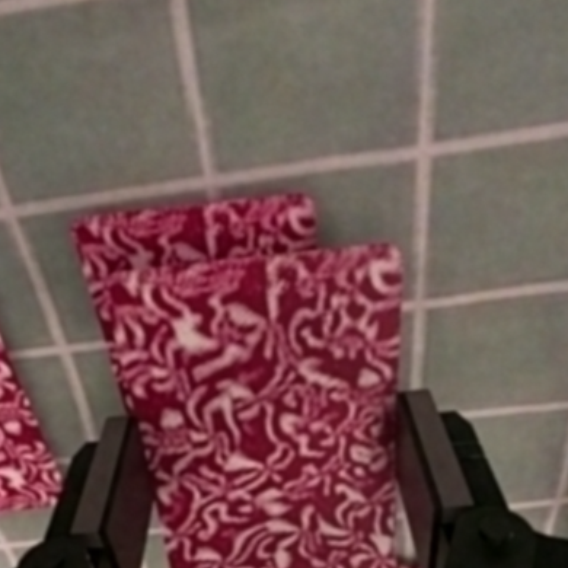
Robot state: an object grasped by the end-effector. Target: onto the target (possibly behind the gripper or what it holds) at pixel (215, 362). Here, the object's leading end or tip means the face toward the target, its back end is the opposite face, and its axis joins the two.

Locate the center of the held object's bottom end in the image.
(268, 444)
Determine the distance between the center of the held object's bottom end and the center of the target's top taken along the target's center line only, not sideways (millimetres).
36.4
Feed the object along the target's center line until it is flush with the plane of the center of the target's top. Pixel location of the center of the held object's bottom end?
(265, 356)
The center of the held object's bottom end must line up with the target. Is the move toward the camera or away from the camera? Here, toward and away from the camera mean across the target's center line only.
Away
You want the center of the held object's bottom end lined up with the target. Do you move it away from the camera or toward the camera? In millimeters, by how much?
2.1 mm away
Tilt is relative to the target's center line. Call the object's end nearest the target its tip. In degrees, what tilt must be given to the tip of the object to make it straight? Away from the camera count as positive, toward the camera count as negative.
-8°
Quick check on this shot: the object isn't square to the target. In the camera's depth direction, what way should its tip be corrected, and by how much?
Toward the camera, 8°
